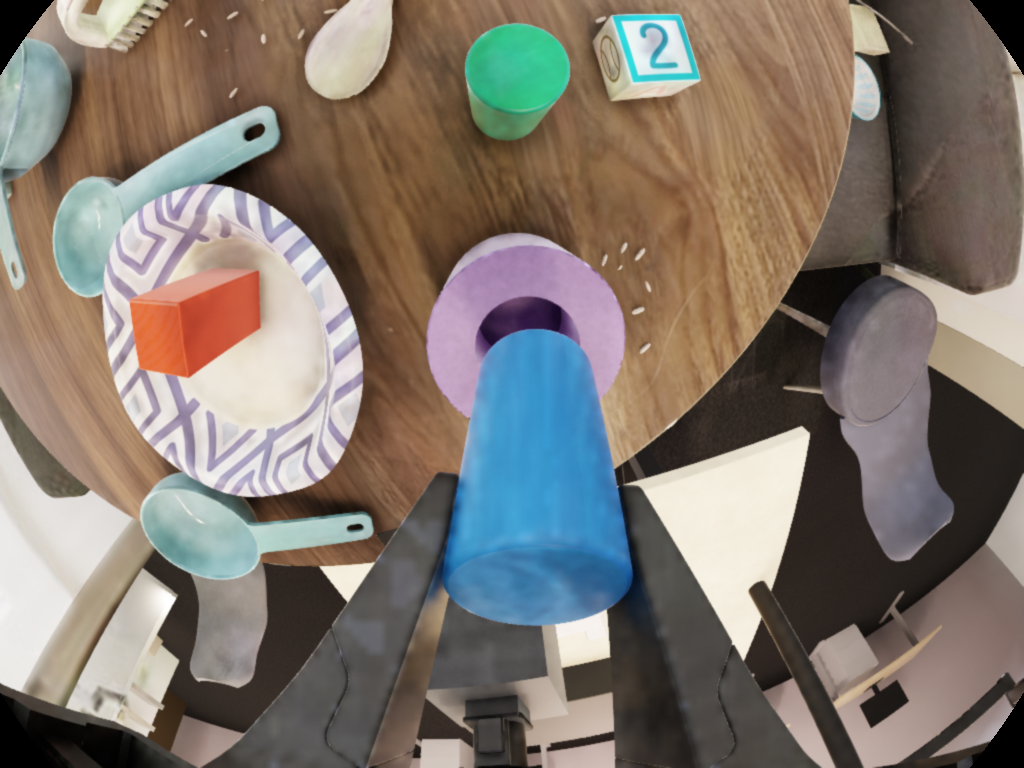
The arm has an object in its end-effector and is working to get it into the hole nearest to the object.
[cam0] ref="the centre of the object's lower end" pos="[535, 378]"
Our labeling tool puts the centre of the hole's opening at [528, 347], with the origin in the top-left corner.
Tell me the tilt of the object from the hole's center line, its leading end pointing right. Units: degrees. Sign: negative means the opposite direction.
7
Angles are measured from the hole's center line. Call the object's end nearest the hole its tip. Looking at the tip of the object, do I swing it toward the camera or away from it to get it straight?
Away
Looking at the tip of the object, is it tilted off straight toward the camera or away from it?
Toward
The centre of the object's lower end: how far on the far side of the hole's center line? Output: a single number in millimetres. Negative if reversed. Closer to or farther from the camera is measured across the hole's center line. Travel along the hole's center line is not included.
-1
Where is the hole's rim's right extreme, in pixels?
[579, 334]
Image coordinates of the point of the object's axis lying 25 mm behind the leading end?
[537, 443]
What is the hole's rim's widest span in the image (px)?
105
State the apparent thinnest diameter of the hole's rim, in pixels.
98
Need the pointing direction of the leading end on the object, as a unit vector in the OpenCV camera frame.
[0.03, -0.57, 0.82]
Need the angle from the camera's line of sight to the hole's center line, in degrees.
21
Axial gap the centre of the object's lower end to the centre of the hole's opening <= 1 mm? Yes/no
No
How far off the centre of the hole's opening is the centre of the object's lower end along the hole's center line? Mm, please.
25 mm
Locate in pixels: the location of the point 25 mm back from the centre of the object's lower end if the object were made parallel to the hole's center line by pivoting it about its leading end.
[548, 427]
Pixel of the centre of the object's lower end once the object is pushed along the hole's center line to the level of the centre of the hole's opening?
[527, 346]
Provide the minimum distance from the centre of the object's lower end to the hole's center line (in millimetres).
1
